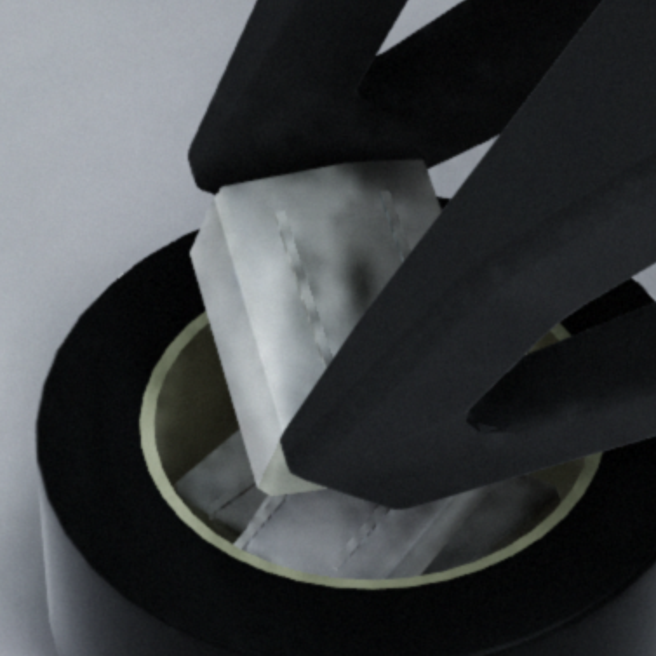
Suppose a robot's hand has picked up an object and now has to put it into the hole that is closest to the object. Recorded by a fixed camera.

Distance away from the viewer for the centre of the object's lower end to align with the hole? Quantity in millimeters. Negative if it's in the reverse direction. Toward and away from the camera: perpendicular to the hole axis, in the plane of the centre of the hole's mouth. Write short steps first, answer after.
Bottom at (327, 351), hole at (373, 418)
Gap along the axis ≈ 8.7 mm
Pushed straight in, it lands at (329, 424)
Its miss has a component of 5.5 px toward the viewer
Scale that way ≈ 8.39 px/mm
Offset = 5.5 / 8.39 = 0.7 mm
So: 0.7
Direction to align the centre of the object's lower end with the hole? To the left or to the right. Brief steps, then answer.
Bottom at (327, 351), hole at (373, 418)
Gap along the axis ≈ 8.7 mm
Pushed straight in, it lands at (329, 424)
Its miss has a component of 44.5 px to the left
Scale that way ≈ 11.82 px/mm
Offset = 44.5 / 11.82 = 3.8 mm
So: right
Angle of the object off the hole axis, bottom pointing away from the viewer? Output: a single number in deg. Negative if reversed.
7
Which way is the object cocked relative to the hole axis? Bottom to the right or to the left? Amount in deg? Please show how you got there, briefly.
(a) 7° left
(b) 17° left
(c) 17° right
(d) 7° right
Bottom at (327, 351)
10 mm back along its center line: (361, 278)
If it were straight, that would be at (325, 264)
The difference has a component of 36.0 px to the right
At about 12.19 px/mm, that's 36.0 / 12.19 = 3.0 mm
Its rear end leans asin(3.0 / 10) = 17° that way, so its bottom points to the left
So: b
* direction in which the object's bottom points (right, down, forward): [-0.31, 0.57, 0.76]
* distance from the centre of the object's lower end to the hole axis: 3.8 mm
